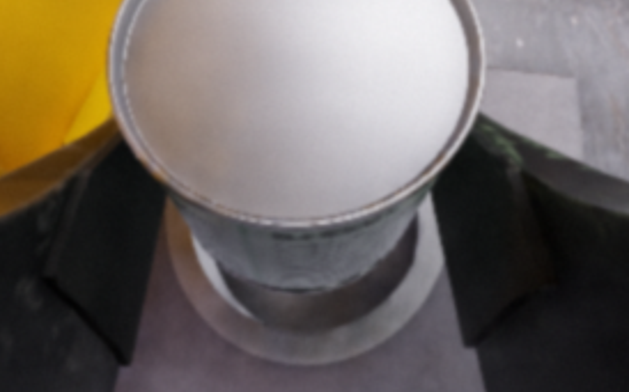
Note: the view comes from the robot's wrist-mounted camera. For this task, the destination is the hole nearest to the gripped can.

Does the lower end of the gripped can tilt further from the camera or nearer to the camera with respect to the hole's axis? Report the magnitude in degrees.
1° nearer
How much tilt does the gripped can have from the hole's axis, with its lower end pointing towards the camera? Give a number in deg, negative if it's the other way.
1
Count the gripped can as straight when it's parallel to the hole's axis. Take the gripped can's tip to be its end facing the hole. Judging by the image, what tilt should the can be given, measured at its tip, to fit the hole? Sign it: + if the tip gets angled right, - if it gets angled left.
6°
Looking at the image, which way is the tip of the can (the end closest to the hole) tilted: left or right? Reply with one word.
left
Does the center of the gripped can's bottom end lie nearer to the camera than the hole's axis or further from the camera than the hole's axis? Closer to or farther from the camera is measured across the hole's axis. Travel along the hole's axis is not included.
further
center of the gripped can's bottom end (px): [299, 159]
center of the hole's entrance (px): [306, 193]
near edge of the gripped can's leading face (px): [341, 286]
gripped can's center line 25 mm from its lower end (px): [298, 122]
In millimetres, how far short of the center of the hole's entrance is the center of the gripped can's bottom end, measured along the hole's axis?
Unclear from nearly end-on: about 10 to 29 mm. A look from the side would settle it.
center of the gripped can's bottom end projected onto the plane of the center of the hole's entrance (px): [305, 178]
